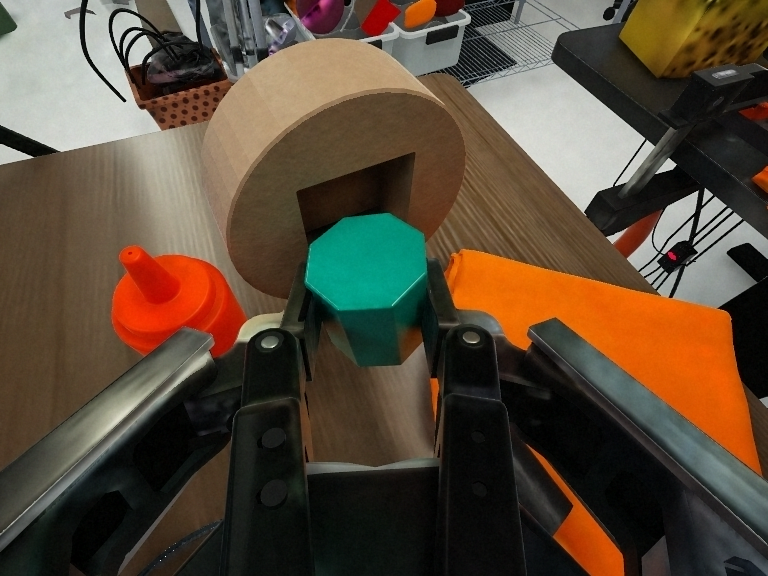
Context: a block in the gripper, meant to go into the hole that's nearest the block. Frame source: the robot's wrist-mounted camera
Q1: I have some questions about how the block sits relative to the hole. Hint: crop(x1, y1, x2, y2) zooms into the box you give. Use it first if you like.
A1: crop(190, 30, 530, 370)
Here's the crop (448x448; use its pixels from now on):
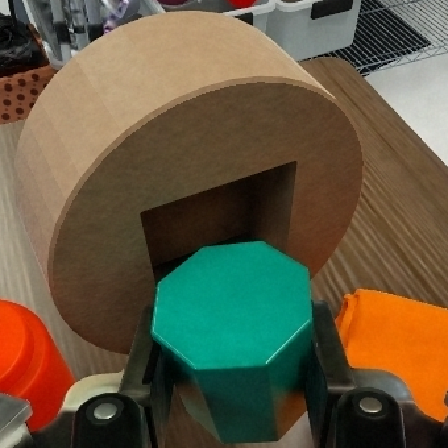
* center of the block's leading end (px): x=241, y=293
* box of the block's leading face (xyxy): [196, 238, 277, 337]
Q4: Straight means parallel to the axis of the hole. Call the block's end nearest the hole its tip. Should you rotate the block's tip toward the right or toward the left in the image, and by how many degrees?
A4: Toward the left, 23°
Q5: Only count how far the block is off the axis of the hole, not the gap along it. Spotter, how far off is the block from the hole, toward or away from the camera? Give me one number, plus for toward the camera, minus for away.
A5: -11 mm
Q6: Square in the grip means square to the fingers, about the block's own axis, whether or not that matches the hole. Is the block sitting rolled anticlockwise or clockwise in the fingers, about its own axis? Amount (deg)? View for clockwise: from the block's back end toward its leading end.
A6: 7° anticlockwise
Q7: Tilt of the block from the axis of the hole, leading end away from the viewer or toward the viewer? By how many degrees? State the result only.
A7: 13° away
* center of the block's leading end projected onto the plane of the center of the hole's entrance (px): x=228, y=274
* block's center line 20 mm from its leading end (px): x=243, y=350
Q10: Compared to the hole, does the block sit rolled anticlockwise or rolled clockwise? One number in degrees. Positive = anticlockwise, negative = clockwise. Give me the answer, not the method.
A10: 7
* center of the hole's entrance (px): x=224, y=249
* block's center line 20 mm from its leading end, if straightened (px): x=276, y=345
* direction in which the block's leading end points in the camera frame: [-0.04, -0.81, 0.58]
